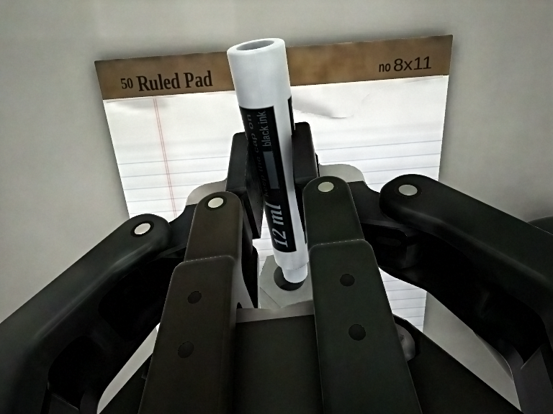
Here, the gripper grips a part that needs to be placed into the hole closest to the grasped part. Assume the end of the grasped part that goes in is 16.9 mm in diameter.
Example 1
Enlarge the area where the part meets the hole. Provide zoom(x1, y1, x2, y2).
zoom(180, 130, 410, 360)
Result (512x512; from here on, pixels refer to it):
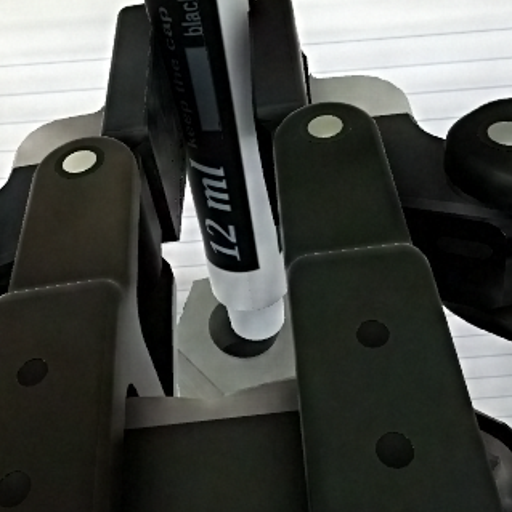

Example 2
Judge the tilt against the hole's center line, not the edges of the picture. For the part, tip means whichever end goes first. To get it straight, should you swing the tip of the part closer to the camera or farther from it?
farther

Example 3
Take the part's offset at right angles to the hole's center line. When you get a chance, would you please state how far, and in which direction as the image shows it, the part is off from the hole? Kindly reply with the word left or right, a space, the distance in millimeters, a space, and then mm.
right 3 mm

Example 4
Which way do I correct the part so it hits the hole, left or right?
left

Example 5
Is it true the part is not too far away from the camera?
Yes
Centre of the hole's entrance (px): x=243, y=325
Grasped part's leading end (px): x=257, y=318
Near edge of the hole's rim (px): x=243, y=358
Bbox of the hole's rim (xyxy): [208, 294, 279, 357]
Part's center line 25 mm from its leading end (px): x=243, y=238
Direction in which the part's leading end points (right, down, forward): [0.15, 0.78, 0.61]
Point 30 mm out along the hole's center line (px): x=243, y=260
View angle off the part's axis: 40 degrees
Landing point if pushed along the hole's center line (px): x=256, y=359
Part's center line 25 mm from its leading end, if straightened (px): x=259, y=256
